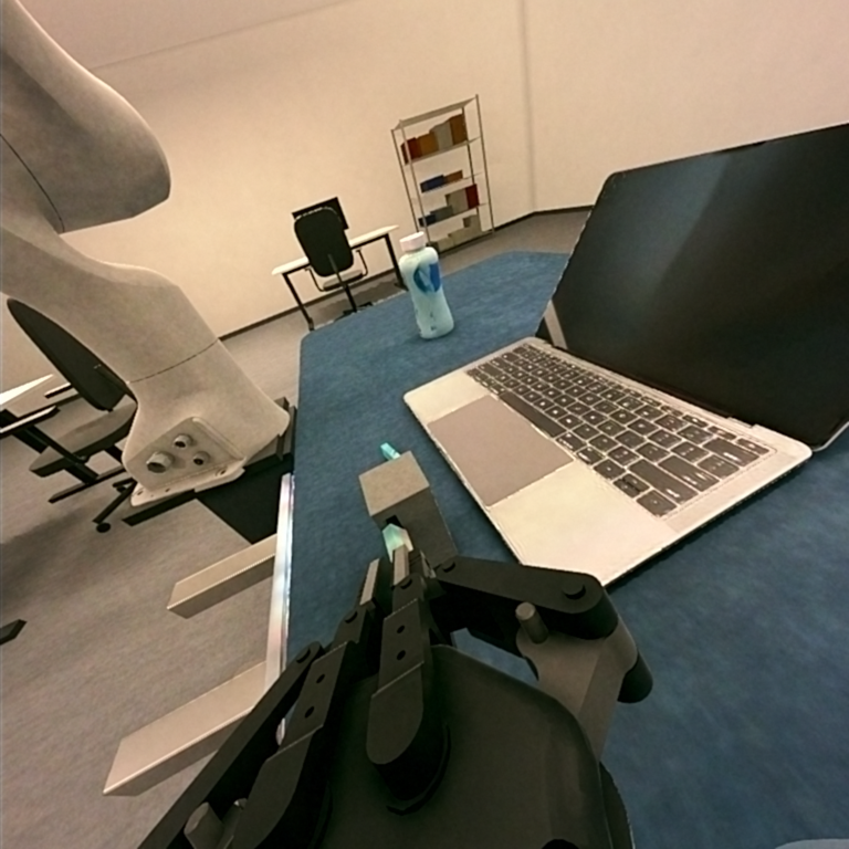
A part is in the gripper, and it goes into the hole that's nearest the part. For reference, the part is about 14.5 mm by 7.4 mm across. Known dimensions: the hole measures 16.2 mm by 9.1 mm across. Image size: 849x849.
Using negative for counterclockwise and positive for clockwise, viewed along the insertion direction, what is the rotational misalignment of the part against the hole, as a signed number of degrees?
-27°
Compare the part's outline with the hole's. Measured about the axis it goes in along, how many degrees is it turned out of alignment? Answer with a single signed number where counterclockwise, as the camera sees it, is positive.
+27 degrees
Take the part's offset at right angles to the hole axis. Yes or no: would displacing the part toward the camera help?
Yes
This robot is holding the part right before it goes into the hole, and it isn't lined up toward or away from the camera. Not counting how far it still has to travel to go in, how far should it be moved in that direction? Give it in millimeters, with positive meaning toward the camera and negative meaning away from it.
+4 mm
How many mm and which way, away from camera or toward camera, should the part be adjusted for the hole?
4 mm toward the camera.
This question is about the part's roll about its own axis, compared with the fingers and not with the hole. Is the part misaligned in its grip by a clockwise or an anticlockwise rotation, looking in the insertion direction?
Anticlockwise
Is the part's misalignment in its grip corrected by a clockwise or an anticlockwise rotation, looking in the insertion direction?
Clockwise
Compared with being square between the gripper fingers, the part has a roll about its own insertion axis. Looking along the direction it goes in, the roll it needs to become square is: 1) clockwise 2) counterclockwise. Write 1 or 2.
1
